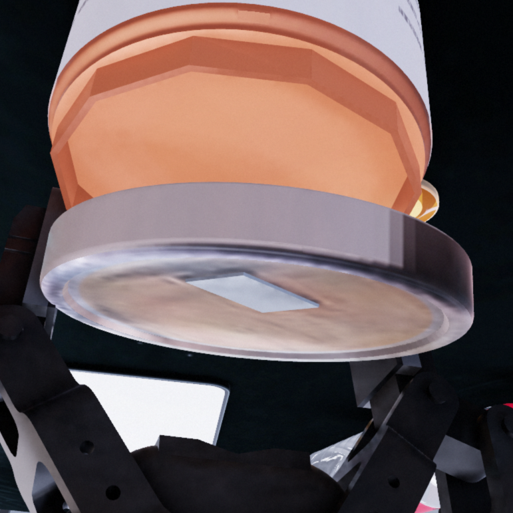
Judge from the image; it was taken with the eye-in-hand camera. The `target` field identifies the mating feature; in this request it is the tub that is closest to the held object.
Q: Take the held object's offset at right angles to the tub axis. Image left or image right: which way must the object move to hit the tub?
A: Image left
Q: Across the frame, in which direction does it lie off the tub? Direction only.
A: right
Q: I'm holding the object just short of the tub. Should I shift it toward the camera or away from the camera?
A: I should shift it toward the camera.
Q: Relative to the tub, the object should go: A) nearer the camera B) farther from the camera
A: A
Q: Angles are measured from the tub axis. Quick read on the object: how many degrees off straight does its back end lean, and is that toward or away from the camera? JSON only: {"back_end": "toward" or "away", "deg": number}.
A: {"back_end": "away", "deg": 10}
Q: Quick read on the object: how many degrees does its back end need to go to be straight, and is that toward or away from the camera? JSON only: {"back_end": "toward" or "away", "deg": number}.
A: {"back_end": "toward", "deg": 10}
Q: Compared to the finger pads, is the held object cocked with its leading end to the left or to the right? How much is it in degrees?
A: 0°
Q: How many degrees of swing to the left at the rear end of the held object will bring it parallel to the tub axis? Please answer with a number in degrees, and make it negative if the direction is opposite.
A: -1
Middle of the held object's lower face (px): [256, 272]
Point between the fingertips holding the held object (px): [222, 235]
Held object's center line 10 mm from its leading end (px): [253, 318]
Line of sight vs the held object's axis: 72°
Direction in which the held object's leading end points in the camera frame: [0.09, -0.94, 0.34]
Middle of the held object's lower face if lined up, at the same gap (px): [228, 260]
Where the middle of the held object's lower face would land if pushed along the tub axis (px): [261, 214]
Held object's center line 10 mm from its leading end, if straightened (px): [253, 315]
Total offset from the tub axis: 0.007 m
